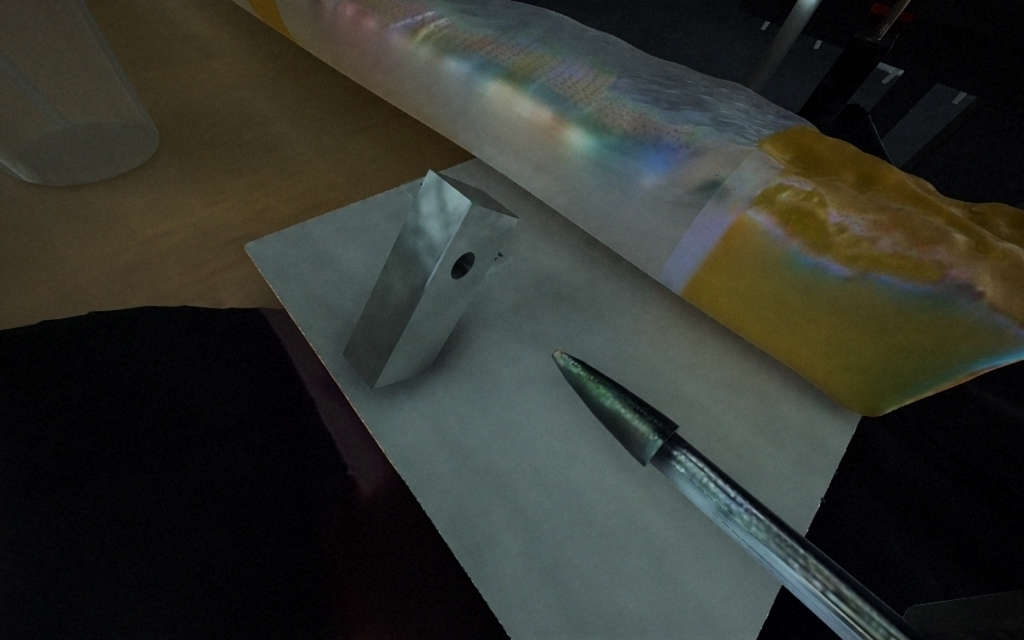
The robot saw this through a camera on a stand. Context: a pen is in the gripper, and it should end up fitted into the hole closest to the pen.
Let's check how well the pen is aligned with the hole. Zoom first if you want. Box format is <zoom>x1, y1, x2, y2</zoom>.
<zoom>400, 220, 690, 510</zoom>
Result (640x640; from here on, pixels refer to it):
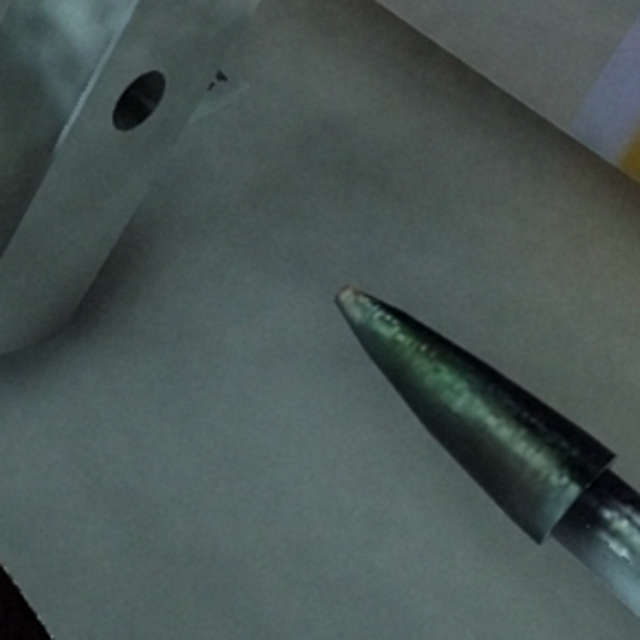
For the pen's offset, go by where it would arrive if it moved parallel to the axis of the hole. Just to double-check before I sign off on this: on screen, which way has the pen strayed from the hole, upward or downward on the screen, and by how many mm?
Downward, 1.2 mm
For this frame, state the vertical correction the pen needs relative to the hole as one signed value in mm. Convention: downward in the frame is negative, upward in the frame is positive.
+1.2 mm
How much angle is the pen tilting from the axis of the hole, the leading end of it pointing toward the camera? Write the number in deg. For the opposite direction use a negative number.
-13
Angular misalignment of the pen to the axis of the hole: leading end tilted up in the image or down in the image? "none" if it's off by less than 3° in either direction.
none
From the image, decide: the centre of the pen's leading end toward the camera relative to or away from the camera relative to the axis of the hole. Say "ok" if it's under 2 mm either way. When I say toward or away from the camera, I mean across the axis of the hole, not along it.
ok
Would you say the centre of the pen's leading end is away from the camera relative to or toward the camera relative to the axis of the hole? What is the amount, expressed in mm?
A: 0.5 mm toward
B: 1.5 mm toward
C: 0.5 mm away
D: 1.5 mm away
D
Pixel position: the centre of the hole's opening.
[139, 101]
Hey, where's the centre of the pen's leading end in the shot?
[341, 294]
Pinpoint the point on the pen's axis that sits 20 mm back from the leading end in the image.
[495, 424]
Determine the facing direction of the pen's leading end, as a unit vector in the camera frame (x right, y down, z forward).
[-0.64, -0.55, 0.54]
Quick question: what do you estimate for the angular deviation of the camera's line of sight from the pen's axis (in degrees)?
66
